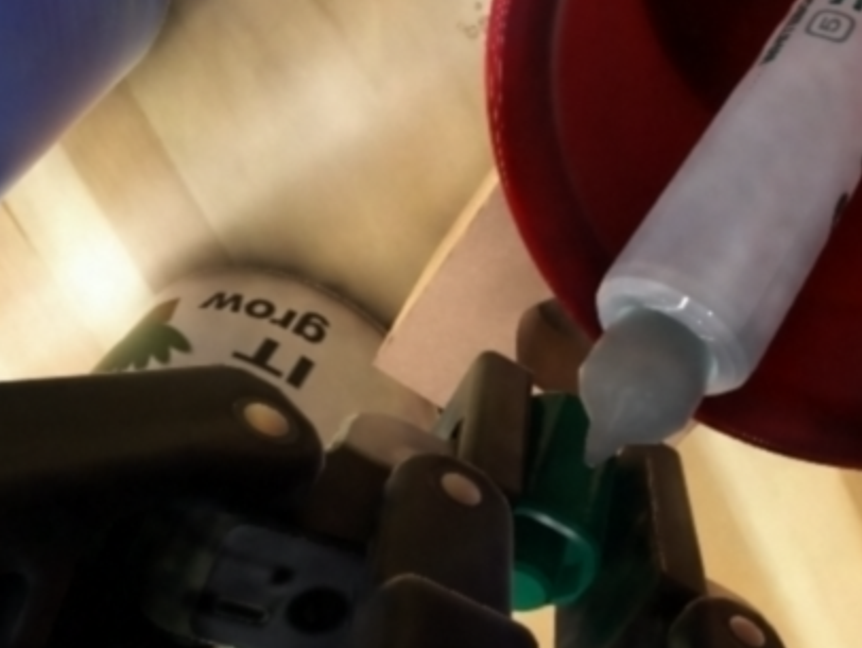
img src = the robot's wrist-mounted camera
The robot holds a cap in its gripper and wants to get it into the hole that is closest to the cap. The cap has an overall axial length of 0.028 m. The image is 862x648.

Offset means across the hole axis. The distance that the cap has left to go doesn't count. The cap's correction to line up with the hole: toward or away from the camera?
Away

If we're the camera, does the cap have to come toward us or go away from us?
away from us

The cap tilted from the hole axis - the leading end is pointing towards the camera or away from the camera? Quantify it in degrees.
towards, 1 deg

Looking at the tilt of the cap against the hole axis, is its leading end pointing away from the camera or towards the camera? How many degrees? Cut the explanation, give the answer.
towards, 1 deg

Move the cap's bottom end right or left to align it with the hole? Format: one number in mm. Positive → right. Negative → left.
-0.3

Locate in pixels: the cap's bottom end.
(561, 435)

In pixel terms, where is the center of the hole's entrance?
(583, 352)

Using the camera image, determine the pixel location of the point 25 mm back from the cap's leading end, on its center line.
(518, 574)

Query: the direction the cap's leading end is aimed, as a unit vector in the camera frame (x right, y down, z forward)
[0.18, -0.49, 0.85]

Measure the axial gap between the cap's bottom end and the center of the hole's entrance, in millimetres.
29.0 mm

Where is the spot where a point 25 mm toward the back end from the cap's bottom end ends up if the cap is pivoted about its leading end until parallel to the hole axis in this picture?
(521, 572)

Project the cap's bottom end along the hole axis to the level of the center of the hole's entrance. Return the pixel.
(596, 315)

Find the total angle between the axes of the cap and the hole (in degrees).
1 deg
